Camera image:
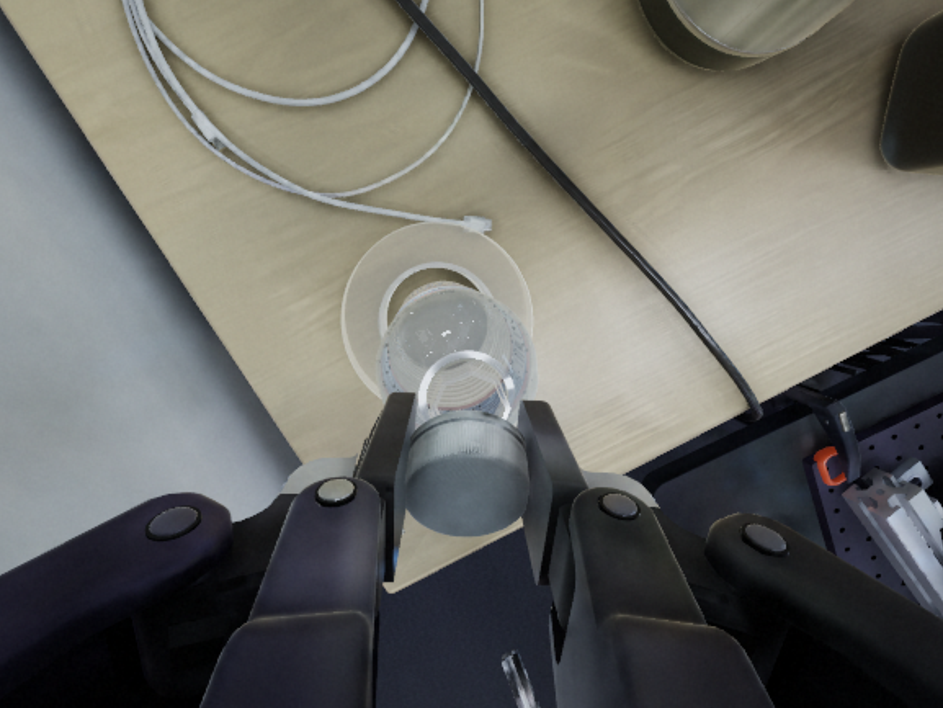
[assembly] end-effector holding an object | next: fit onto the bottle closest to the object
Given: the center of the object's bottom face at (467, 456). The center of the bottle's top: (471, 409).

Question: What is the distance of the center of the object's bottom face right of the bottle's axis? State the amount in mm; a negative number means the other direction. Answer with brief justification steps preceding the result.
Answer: Leading end at (467, 456), bottle at (471, 409)
Gap along the axis ≈ 23.9 mm
Pushed straight on, it lands at (458, 420)
Its miss has a component of 14.7 px left
Scale that way ≈ 3.45 px/mm
Offset = 14.7 / 3.45 = 4.3 mm
Answer: -4.3

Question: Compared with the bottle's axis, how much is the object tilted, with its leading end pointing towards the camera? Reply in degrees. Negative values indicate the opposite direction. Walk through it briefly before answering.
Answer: If it were straight, the object would be seen about 26° from end-on
It's seen about 46° from end-on
Its rear end leans 46 - 26 = 20° away from the camera, so its leading end points towards the camera
Answer: 20

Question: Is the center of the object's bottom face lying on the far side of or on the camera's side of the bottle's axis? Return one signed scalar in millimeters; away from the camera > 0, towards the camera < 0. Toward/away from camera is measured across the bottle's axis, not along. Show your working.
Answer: Leading end at (467, 456), bottle at (471, 409)
Gap along the axis ≈ 23.9 mm
Pushed straight on, it lands at (458, 420)
Its miss has a component of 6.9 px away from the camera
Scale that way ≈ 3.25 px/mm
Offset = 6.9 / 3.25 = 2.1 mm
Answer: 2.1

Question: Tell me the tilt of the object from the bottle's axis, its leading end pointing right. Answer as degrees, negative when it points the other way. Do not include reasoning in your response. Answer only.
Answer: 10

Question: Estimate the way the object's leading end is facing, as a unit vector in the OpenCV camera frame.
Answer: [-0.02, -0.53, 0.85]

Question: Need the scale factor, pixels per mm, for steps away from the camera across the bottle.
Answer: 3.3

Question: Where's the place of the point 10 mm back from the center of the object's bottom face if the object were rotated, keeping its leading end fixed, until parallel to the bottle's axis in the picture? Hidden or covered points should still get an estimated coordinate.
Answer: (471, 477)
